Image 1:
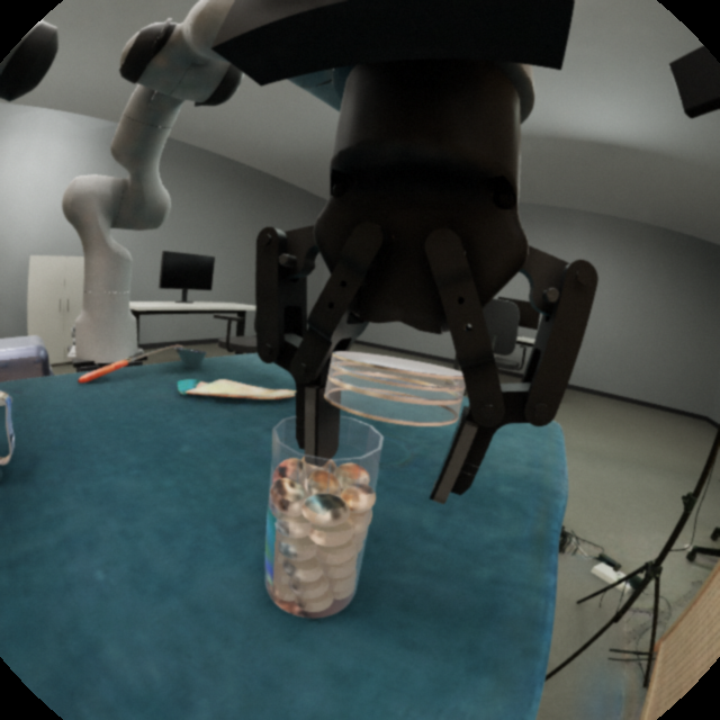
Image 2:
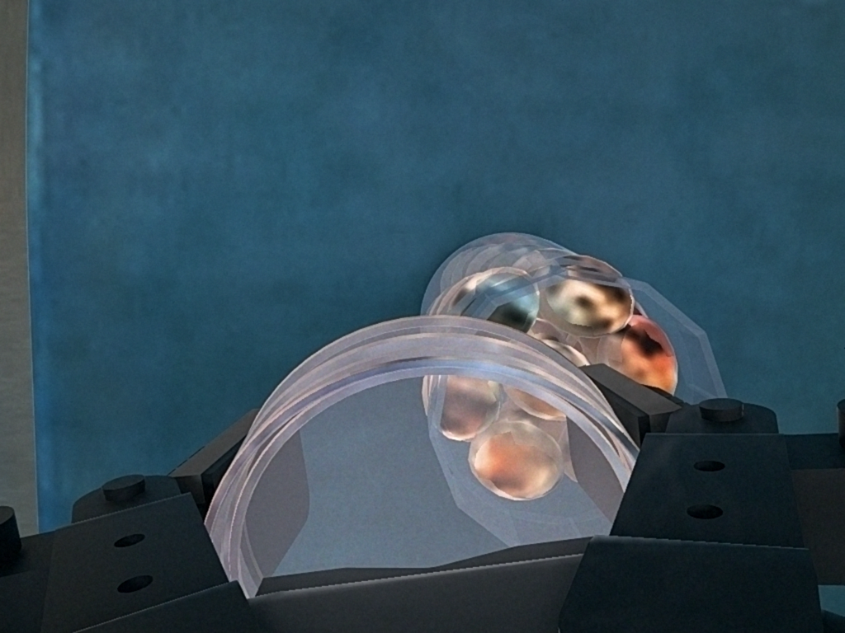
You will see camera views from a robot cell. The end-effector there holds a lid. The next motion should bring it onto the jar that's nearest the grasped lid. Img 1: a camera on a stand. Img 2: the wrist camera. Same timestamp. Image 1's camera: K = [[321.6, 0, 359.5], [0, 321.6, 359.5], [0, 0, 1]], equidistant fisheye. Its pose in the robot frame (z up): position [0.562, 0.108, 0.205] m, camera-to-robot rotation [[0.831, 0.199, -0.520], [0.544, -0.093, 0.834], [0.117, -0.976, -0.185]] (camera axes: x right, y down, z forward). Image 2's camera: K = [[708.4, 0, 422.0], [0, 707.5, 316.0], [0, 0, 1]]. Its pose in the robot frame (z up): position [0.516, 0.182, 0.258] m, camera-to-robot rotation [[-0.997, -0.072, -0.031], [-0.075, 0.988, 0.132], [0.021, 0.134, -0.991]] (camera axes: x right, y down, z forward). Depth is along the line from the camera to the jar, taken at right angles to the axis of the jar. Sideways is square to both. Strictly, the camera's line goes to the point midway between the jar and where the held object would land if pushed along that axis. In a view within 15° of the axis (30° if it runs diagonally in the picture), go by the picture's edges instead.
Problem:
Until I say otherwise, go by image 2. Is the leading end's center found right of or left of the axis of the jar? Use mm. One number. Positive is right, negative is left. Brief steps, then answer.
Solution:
Leading end at (435, 507), jar at (580, 420)
Gap along the axis ≈ 17.9 mm
Pushed straight on, it lands at (431, 463)
Its miss has a component of 153.1 px left
Scale that way ≈ 6.14 px/mm
Offset = 153.1 / 6.14 = 24.9 mm
So: -24.9
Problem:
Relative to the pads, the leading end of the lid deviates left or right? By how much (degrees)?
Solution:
1° left
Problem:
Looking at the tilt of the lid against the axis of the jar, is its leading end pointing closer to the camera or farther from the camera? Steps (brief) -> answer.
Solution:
If it were straight, the lid would be seen about 23° from end-on
It's seen about 29° from end-on
Its tail end leans 29 - 23 = 6° farther from the camera, so its leading end points closer to the camera
So: closer
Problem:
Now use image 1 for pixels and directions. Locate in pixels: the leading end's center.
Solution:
(391, 405)
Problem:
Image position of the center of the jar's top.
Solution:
(328, 433)
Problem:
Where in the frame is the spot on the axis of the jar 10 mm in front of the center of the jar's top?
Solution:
(330, 412)
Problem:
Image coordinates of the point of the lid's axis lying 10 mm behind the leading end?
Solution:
(395, 381)
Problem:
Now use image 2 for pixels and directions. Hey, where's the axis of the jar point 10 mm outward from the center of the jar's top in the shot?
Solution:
(596, 439)
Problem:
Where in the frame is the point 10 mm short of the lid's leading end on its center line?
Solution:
(440, 547)
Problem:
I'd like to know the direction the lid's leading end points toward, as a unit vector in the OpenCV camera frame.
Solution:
[-0.03, -0.24, 0.97]
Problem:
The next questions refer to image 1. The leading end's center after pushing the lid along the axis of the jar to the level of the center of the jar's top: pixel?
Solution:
(385, 445)
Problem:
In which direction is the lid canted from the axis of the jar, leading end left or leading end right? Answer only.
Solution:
left
